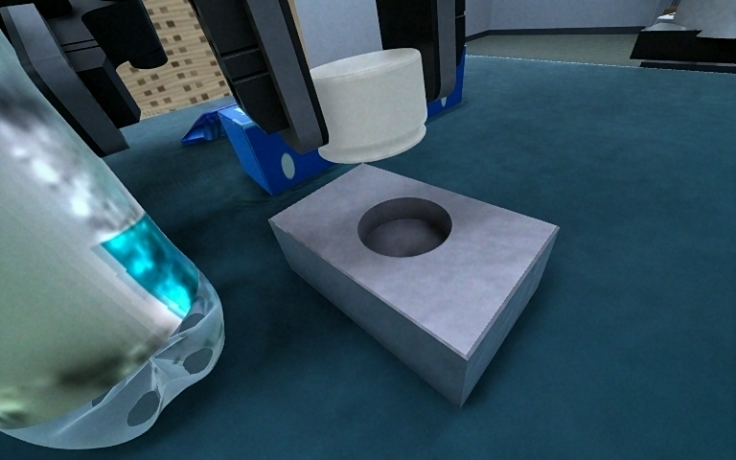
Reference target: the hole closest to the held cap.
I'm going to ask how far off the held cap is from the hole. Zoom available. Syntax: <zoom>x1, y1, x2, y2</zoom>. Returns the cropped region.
<zoom>180, 30, 530, 380</zoom>
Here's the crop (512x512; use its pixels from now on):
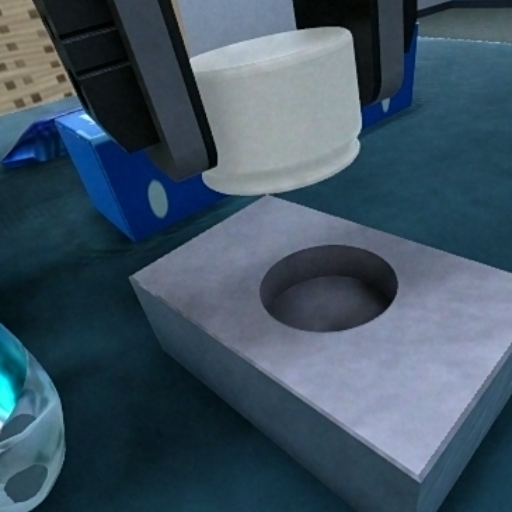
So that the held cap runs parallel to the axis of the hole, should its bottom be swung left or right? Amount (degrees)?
Left, 2 degrees
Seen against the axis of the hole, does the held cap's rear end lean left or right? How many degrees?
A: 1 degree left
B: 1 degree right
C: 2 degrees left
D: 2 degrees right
C
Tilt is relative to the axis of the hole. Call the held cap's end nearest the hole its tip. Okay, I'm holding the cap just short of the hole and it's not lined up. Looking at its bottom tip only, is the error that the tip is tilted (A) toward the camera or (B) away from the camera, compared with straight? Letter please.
A
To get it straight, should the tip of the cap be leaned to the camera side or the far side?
Lean it 2° to the far side.
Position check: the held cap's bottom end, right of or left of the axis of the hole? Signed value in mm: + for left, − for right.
6.9
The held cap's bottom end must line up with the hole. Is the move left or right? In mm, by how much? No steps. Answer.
Right, 6.9 mm
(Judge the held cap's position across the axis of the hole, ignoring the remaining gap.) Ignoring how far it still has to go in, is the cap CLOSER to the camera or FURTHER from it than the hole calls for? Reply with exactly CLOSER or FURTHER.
CLOSER
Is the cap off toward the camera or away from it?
toward
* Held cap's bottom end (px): [279, 160]
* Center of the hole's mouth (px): [326, 283]
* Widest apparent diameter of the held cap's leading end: 160 px
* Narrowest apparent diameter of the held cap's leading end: 57 px
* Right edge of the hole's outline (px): [396, 275]
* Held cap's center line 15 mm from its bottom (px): [263, 73]
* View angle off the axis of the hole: 51 degrees
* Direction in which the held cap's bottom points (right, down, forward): [0.19, 0.77, 0.60]
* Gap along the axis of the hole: 33.1 mm
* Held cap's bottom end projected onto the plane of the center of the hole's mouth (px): [298, 292]
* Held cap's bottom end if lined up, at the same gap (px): [315, 150]
